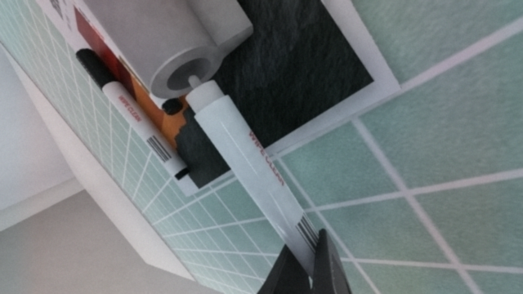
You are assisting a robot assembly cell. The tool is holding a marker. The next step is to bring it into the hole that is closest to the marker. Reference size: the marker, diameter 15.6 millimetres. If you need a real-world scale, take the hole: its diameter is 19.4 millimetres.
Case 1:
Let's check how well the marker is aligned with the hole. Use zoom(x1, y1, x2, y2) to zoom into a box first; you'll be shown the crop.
zoom(100, 0, 310, 210)
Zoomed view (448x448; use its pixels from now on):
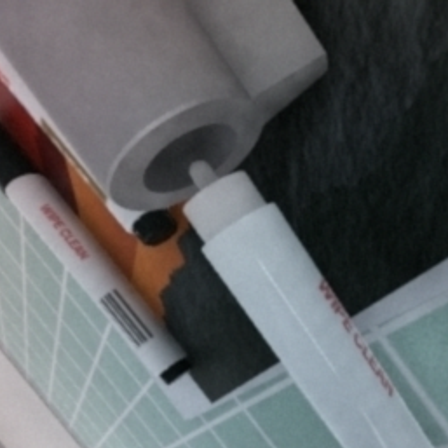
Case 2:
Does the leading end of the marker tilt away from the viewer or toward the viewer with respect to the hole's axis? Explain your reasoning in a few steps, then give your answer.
If it were straight, the marker would be seen about 67° from end-on
It's seen about 73° from end-on
Its back end leans 73 - 67 = 6° away from the viewer, so its leading end points toward the viewer
Answer: Toward
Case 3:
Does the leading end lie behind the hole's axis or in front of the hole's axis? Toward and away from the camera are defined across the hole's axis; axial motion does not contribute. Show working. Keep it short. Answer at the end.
Leading end at (194, 162), hole at (192, 160)
Gap along the axis ≈ 1.9 mm
Pushed straight in, it lands at (187, 153)
Its miss has a component of 8.7 px toward the viewer
Scale that way ≈ 2.59 px/mm
Offset = 8.7 / 2.59 = 3.4 mm
Answer: In front
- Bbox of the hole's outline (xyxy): [143, 123, 237, 193]
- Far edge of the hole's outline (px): (205, 177)
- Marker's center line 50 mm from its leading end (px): (346, 384)
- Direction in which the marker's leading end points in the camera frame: [-0.54, -0.82, -0.20]
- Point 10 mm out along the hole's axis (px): (225, 206)
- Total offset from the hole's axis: 3.4 mm
